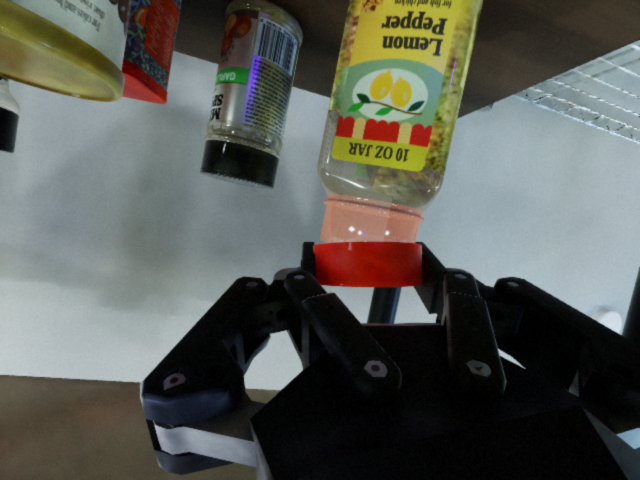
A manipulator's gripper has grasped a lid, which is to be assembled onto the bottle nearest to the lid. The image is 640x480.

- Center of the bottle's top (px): (372, 213)
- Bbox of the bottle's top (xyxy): [323, 203, 424, 222]
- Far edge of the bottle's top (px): (371, 215)
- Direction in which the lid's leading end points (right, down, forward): [0.00, -1.00, 0.09]
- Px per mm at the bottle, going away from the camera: 0.1
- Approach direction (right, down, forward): [0.19, -0.98, -0.06]
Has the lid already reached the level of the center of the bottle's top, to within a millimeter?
No
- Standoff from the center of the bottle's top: 17 mm
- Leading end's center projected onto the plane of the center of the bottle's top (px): (372, 213)
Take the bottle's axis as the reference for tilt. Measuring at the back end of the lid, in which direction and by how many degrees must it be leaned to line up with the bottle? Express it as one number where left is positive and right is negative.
+12°
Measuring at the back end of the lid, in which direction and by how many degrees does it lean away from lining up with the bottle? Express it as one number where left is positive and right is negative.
-12°
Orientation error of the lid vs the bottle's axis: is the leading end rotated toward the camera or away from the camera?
Away
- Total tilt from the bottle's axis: 14 deg
